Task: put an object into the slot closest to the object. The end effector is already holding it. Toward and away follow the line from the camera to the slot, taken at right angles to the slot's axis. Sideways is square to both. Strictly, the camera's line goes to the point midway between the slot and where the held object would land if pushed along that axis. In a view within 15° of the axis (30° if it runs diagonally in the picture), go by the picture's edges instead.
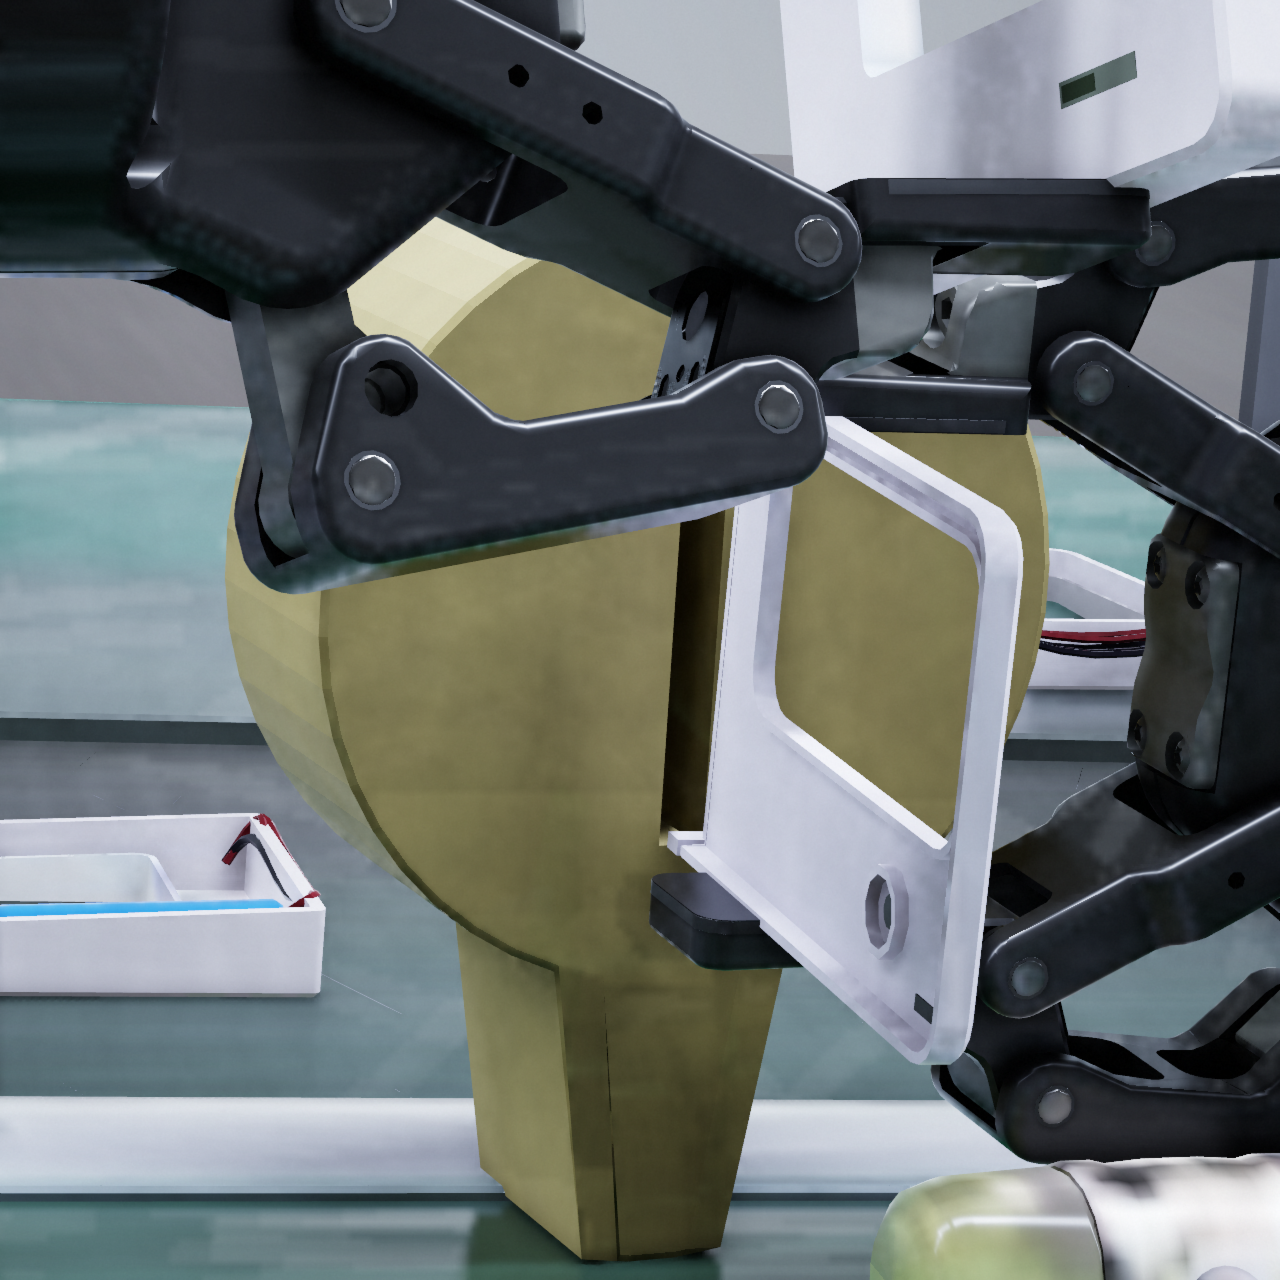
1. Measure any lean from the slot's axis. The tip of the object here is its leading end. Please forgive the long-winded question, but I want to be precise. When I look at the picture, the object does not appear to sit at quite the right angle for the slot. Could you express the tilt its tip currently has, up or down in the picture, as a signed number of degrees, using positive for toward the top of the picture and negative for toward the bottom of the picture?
+3°
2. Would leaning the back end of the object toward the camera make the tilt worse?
Yes
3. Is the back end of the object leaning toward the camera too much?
Yes
